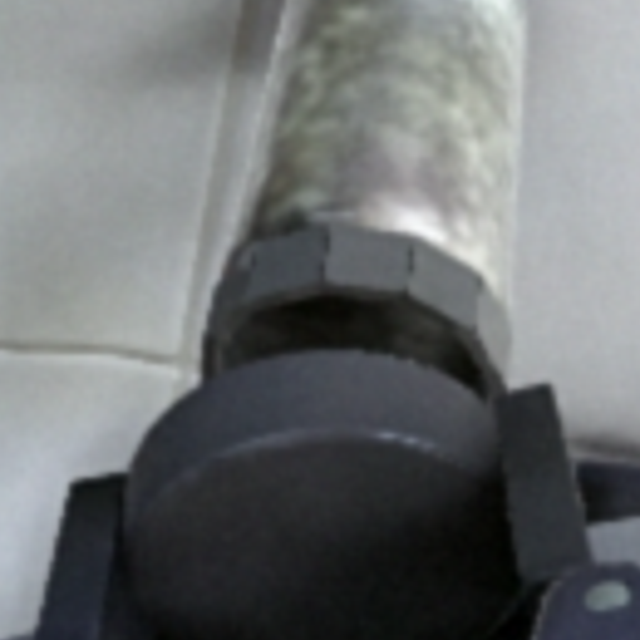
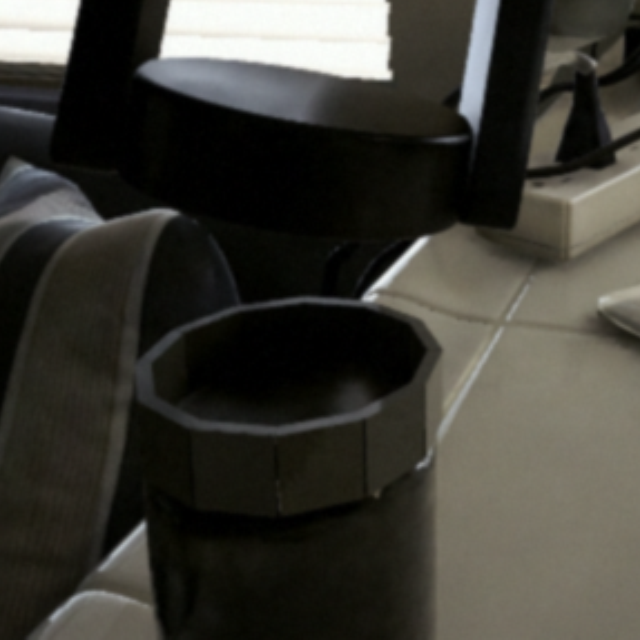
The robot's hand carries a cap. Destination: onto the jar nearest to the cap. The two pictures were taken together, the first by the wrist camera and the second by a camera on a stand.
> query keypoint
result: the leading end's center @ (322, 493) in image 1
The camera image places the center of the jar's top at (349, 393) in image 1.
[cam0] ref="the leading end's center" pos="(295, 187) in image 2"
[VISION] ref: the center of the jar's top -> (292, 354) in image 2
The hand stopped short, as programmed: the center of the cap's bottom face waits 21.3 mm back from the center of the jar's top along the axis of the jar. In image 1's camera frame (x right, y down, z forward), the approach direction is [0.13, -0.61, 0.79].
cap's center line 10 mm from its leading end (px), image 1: (328, 557)
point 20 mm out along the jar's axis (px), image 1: (330, 519)
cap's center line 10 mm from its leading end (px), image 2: (308, 115)
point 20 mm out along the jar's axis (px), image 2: (286, 213)
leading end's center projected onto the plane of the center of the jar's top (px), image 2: (300, 331)
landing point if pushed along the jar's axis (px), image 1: (344, 357)
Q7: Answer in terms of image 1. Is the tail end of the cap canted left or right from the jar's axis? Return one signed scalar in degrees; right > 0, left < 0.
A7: 10
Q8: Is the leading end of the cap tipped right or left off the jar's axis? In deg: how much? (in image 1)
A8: left, 10°
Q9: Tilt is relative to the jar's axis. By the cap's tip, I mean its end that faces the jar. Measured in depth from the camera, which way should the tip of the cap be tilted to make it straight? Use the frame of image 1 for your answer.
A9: Toward the camera
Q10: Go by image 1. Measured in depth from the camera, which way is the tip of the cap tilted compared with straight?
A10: Away from the camera
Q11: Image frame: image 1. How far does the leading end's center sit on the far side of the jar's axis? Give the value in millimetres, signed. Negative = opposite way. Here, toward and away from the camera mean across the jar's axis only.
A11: -6.7
